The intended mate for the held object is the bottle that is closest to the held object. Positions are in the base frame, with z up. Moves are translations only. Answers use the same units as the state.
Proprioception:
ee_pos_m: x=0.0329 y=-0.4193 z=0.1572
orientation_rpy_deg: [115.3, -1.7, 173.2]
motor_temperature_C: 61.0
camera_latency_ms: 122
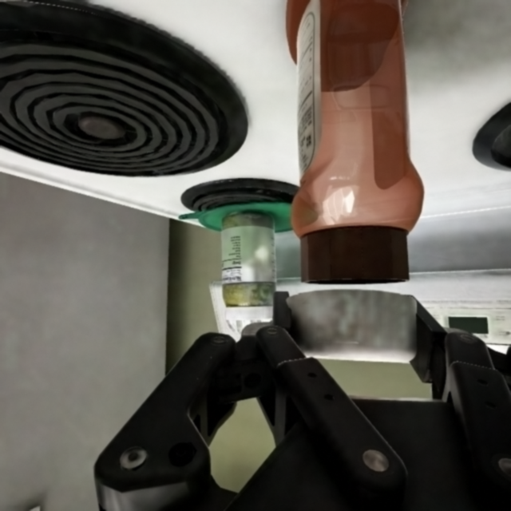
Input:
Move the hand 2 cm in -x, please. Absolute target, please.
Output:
x=0.0129 y=-0.4193 z=0.1572

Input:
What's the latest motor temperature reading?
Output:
61.0 C
